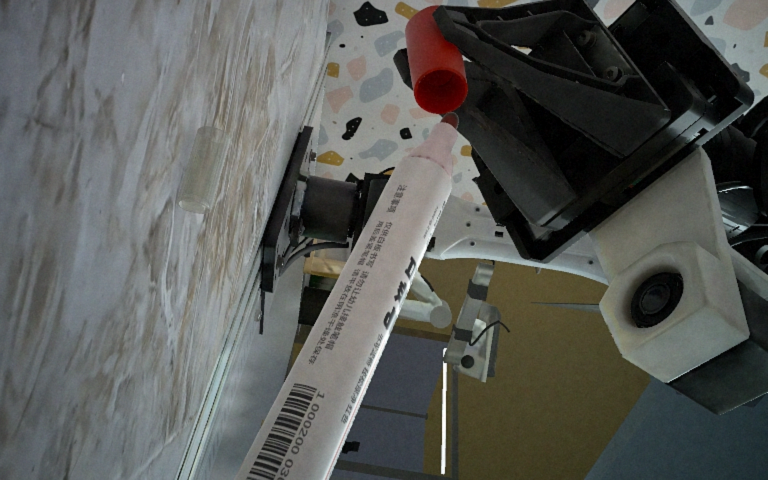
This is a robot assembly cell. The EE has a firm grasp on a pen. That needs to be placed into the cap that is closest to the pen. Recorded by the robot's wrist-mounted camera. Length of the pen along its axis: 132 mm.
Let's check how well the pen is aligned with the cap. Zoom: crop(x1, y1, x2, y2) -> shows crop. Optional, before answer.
crop(390, 20, 560, 190)
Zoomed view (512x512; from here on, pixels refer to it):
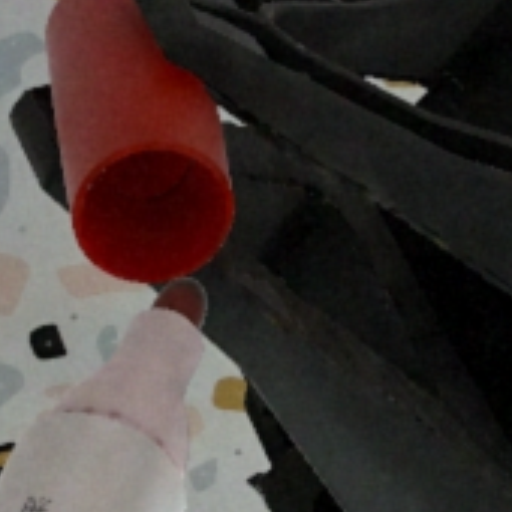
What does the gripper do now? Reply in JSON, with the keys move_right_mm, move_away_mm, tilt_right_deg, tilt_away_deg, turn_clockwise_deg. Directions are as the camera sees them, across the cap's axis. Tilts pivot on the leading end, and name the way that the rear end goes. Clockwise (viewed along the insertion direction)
{"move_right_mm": -2.6, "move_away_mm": -2.1, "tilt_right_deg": 23, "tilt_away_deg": -4, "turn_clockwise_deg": 0}
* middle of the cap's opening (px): (152, 215)
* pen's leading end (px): (191, 284)
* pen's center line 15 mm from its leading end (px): (141, 391)
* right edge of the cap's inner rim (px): (223, 202)
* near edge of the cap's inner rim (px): (142, 153)
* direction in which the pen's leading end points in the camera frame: [0.35, -0.74, 0.57]
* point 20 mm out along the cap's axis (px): (170, 336)
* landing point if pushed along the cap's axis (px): (182, 228)
